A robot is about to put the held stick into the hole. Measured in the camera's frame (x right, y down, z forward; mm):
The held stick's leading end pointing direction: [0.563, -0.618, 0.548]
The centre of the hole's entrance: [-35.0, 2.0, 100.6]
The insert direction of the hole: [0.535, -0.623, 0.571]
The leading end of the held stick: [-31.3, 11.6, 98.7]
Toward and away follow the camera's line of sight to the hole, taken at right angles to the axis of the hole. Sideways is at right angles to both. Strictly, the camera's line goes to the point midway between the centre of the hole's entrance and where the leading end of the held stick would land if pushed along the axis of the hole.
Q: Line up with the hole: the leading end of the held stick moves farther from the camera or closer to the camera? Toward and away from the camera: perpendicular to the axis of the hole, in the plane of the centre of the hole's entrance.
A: farther

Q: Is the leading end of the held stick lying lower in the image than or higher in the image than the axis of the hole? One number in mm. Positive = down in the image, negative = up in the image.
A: 9

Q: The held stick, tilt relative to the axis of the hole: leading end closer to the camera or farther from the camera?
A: closer

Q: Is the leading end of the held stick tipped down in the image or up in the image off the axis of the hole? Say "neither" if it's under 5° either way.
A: neither
